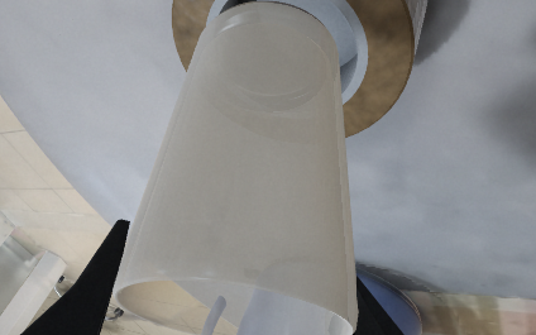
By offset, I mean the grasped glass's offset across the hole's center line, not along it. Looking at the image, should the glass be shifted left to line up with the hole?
No

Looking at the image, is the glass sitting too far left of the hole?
Yes

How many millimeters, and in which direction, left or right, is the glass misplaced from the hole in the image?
4.8 mm, left

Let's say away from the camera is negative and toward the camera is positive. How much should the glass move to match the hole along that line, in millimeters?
-2.5 mm

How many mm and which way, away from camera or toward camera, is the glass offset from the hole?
2.5 mm toward the camera.

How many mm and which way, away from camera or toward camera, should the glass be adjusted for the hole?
2.5 mm away from the camera.

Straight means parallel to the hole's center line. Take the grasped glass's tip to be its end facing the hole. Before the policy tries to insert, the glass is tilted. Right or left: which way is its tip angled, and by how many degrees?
Left, 15 degrees

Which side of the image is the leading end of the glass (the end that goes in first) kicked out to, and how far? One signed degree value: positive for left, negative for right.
15°

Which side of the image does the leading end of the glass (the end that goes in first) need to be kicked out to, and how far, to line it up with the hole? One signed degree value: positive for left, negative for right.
-15°

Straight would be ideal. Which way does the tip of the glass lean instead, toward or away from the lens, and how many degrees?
Toward the lens, 4°
